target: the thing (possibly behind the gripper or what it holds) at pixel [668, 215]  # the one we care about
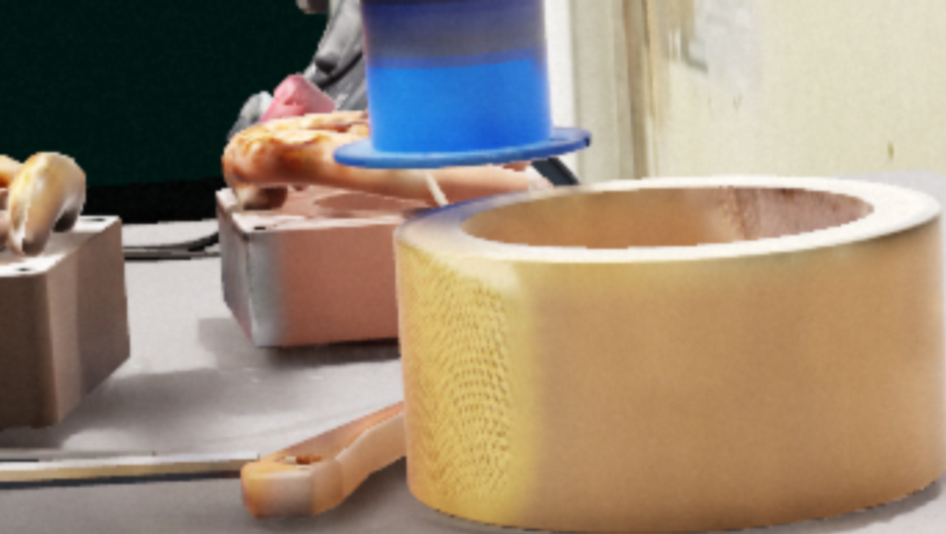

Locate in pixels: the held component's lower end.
x=463, y=151
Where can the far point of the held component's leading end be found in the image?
x=466, y=136
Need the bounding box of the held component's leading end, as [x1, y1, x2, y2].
[332, 134, 593, 169]
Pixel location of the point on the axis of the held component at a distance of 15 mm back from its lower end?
x=458, y=73
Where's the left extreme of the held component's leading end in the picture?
x=332, y=159
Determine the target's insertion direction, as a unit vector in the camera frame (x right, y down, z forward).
[0.05, 0.97, 0.22]
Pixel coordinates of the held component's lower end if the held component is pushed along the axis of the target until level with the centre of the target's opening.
x=466, y=213
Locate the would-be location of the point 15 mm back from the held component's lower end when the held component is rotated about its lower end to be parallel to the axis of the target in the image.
x=459, y=73
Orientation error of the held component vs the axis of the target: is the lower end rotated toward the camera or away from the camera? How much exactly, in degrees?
0 degrees
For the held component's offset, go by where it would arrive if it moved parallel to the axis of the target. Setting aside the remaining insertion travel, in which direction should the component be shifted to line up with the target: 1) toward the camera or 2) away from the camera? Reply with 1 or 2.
1
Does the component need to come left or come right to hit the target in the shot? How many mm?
Right, 38.6 mm
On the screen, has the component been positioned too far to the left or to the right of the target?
It has been positioned too far to the left.
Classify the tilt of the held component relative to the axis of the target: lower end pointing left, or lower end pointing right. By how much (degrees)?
1 degree right
